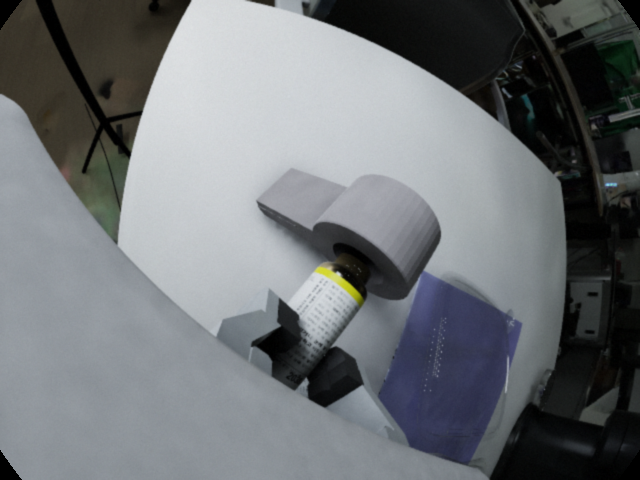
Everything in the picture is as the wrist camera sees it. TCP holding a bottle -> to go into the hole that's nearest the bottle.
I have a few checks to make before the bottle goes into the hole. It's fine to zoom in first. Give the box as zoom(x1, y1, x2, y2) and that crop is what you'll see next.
zoom(210, 170, 430, 390)
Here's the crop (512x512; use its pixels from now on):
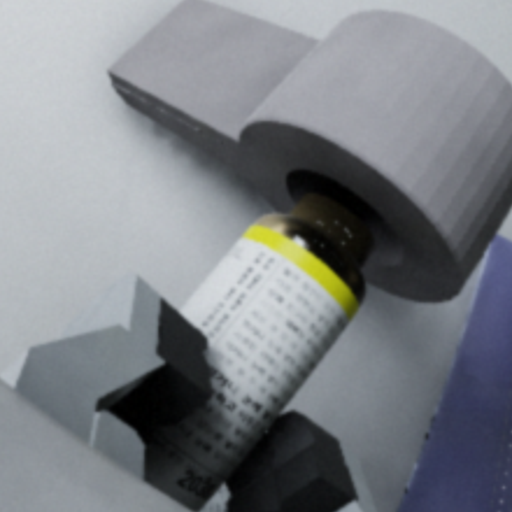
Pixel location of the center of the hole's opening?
(342, 219)
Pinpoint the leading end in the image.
(338, 223)
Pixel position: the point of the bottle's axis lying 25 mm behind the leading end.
(252, 334)
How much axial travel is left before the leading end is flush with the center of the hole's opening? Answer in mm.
3.0 mm
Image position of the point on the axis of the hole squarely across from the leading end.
(333, 231)
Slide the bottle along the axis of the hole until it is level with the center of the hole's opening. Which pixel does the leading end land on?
(348, 211)
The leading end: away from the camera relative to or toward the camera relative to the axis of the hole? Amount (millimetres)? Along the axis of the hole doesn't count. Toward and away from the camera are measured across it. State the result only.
Toward, 5.1 mm
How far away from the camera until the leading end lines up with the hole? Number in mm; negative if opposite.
+5.1
